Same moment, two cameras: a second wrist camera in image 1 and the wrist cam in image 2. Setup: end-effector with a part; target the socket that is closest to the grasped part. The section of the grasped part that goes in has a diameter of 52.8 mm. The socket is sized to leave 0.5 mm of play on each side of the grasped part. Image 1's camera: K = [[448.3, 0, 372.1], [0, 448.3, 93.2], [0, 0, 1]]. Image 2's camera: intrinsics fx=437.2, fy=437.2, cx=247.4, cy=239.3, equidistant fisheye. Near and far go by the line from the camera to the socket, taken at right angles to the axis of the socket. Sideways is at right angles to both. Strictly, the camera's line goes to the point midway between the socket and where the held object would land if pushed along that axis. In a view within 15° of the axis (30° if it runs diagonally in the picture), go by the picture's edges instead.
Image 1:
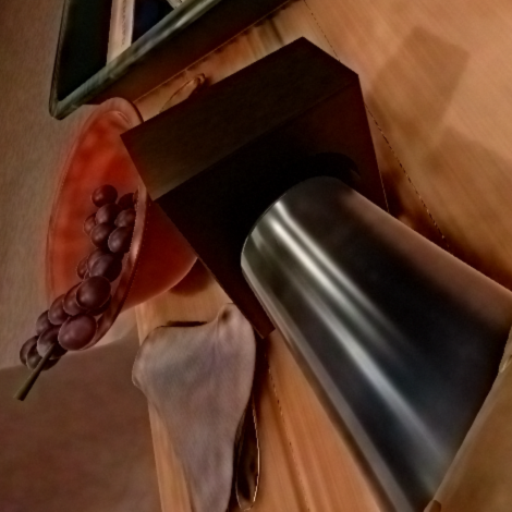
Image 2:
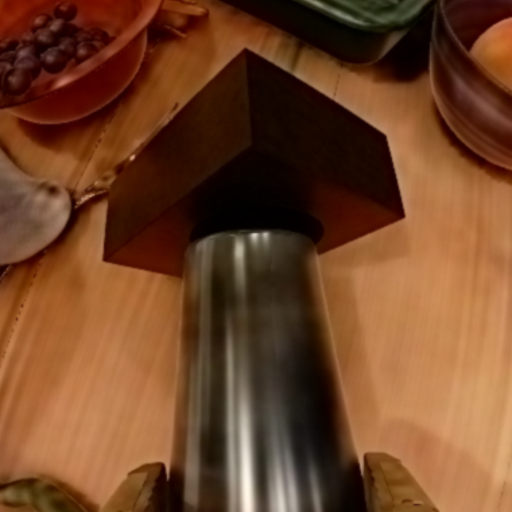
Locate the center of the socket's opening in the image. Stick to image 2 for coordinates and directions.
(256, 238)

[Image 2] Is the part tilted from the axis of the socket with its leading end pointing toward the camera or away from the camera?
toward

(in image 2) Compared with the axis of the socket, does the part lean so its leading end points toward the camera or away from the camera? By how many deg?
7° toward

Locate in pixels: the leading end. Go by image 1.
(294, 226)

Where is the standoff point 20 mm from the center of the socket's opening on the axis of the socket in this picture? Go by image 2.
(259, 286)

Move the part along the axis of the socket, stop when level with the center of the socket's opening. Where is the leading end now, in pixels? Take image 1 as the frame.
(285, 214)

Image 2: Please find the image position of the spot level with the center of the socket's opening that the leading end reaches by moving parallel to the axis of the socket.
(248, 228)

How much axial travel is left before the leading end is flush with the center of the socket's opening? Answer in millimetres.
7.1 mm

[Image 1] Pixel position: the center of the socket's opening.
(307, 209)

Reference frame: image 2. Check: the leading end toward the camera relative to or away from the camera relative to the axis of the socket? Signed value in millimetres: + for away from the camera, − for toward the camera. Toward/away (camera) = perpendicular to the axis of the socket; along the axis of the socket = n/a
-10.0

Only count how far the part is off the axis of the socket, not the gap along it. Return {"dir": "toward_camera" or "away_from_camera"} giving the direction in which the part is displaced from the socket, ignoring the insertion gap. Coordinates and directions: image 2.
{"dir": "toward_camera"}

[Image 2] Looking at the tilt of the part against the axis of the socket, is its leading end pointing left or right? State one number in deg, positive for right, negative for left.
0

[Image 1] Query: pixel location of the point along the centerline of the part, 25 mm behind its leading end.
(337, 271)

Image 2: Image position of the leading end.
(249, 245)

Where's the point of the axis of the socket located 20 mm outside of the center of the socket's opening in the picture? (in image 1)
(335, 242)

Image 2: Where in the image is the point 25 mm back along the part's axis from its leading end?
(253, 312)

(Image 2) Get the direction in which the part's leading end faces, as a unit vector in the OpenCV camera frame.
[-0.05, -0.96, 0.27]

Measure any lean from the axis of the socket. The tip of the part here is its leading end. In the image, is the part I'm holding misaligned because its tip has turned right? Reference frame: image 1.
No

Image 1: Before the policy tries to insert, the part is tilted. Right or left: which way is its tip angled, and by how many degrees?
Left, 4 degrees
